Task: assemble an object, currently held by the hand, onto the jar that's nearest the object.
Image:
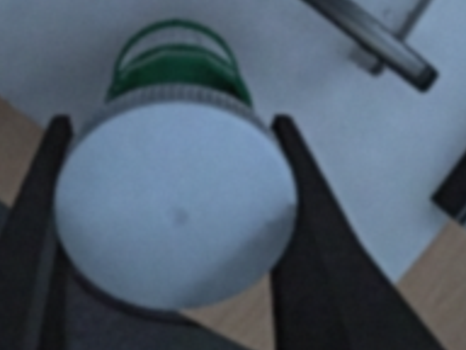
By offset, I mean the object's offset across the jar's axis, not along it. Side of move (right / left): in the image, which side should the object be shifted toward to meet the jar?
Right
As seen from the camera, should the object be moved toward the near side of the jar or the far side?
near
